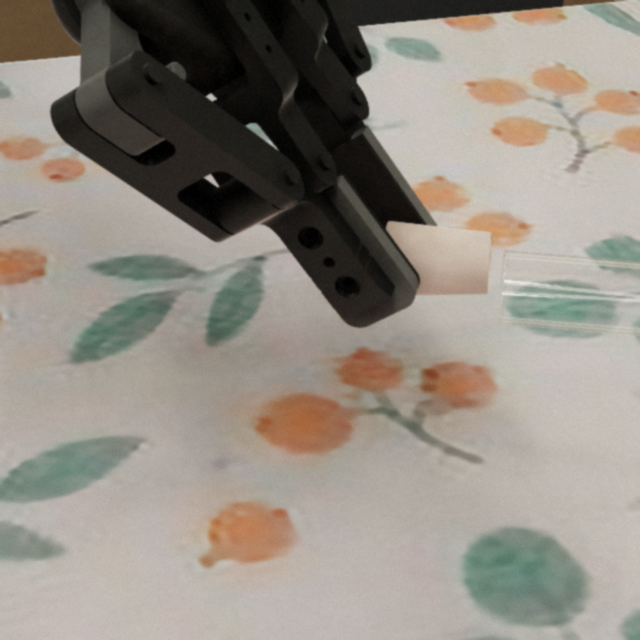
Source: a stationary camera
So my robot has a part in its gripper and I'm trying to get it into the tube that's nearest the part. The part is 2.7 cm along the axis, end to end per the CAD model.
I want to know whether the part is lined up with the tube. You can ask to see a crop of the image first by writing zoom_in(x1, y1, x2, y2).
zoom_in(360, 170, 560, 370)
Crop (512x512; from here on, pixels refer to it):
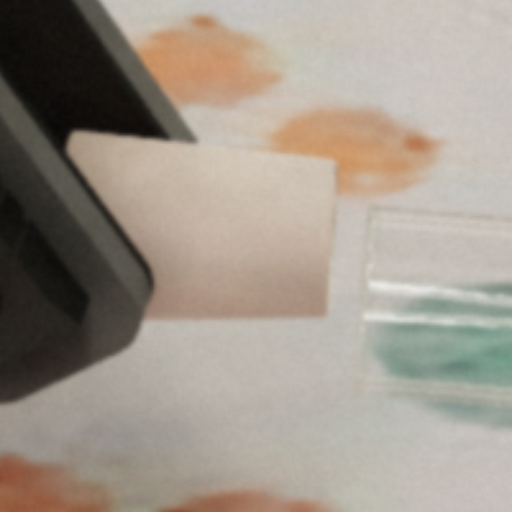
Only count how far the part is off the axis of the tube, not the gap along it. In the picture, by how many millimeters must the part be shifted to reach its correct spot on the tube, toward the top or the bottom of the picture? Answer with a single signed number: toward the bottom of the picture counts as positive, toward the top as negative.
+5.9 mm
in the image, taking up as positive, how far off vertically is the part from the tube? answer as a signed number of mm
+5.9 mm
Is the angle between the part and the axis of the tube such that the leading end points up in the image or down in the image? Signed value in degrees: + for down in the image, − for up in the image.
-1.8
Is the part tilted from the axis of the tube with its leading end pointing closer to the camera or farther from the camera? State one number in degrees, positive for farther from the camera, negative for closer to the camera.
-1.4
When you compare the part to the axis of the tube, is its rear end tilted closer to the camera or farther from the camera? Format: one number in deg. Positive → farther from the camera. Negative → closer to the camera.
1.4
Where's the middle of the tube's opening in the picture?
(360, 300)
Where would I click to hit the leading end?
(333, 239)
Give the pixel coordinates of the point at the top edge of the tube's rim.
(367, 216)
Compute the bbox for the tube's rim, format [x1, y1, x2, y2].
[353, 216, 367, 383]
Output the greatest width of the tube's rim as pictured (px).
167 px
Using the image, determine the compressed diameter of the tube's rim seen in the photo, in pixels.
3 px
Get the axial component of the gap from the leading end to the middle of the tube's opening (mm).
3.3 mm
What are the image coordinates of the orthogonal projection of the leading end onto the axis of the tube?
(328, 297)
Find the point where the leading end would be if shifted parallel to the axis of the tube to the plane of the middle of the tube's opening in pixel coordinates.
(366, 241)
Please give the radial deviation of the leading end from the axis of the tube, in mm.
13.5 mm
